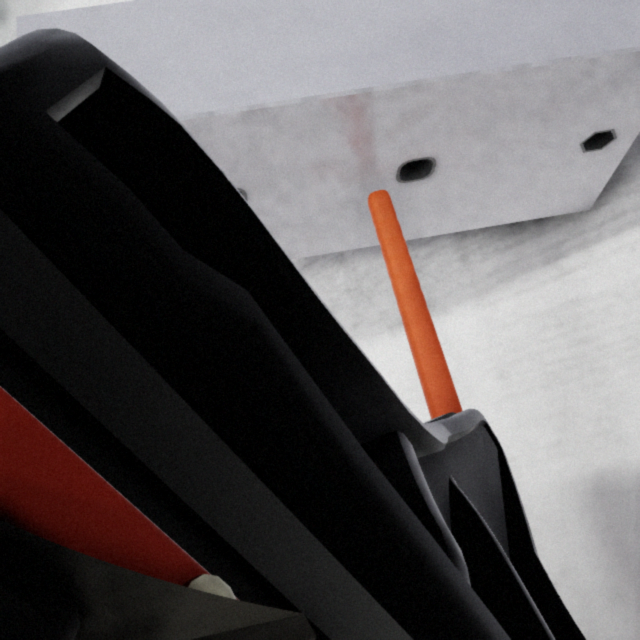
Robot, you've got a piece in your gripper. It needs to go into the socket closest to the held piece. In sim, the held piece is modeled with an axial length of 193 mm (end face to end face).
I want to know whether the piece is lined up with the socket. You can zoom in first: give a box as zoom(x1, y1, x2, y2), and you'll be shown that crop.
zoom(270, 60, 520, 310)
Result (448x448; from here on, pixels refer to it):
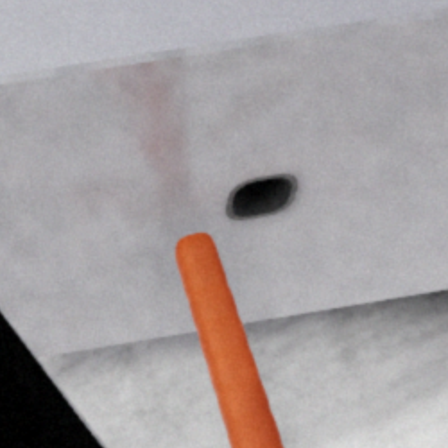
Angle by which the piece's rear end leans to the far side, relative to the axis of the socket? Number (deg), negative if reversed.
6
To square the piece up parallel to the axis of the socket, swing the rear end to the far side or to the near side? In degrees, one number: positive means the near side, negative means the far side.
6
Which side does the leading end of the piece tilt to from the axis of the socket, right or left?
left
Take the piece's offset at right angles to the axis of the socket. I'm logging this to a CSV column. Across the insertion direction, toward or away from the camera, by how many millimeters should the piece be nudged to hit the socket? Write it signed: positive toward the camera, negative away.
-2.4
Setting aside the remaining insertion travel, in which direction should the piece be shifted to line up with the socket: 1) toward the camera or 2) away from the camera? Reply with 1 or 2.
2
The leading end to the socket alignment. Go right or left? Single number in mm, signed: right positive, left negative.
9.3
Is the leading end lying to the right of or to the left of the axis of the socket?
left
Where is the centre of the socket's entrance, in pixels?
[261, 197]
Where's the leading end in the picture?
[191, 240]
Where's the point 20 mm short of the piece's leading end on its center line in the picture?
[239, 393]
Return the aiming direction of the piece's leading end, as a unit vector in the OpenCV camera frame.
[-0.25, -0.92, 0.29]
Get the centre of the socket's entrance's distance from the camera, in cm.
16.1 cm
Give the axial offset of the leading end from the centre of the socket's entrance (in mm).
4.4 mm
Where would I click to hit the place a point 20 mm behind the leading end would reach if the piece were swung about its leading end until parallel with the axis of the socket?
[229, 389]
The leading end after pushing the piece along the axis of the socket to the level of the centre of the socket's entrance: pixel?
[183, 209]
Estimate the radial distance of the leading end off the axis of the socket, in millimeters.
9.6 mm
